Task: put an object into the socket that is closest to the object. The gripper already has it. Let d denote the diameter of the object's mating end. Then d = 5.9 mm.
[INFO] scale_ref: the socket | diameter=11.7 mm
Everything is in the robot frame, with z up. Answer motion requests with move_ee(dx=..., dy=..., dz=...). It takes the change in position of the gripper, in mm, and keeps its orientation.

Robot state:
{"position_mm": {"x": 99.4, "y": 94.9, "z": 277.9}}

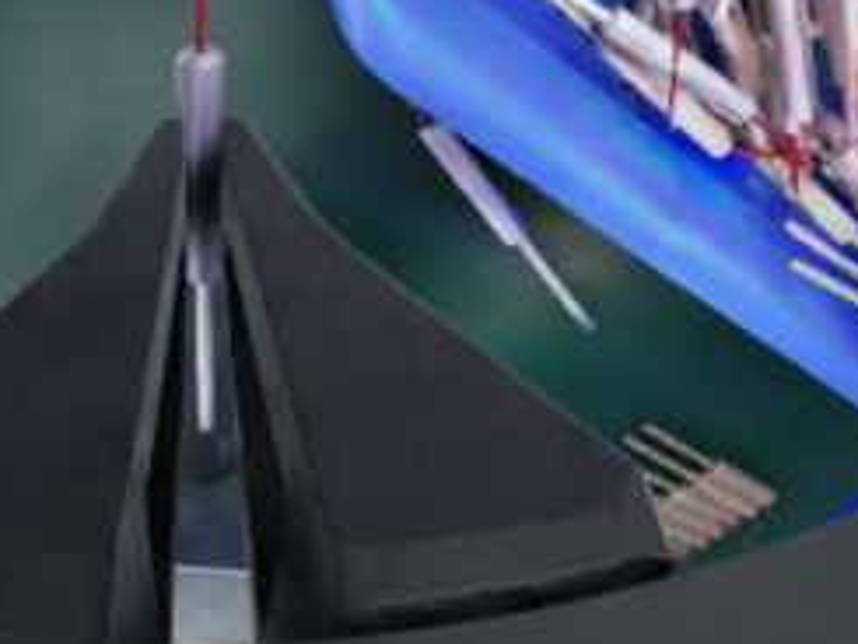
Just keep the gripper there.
move_ee(dx=0.0, dy=0.0, dz=0.0)
